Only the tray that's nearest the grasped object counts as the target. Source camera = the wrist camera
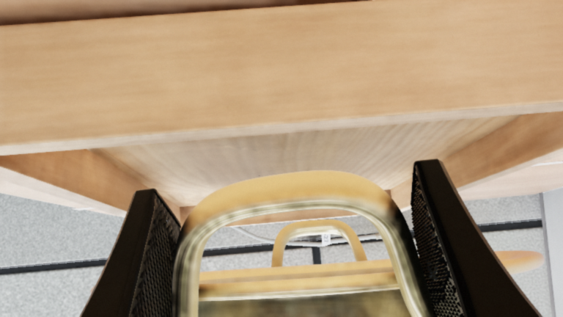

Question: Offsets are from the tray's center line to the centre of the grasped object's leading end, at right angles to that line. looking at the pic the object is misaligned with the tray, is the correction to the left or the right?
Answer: to the left
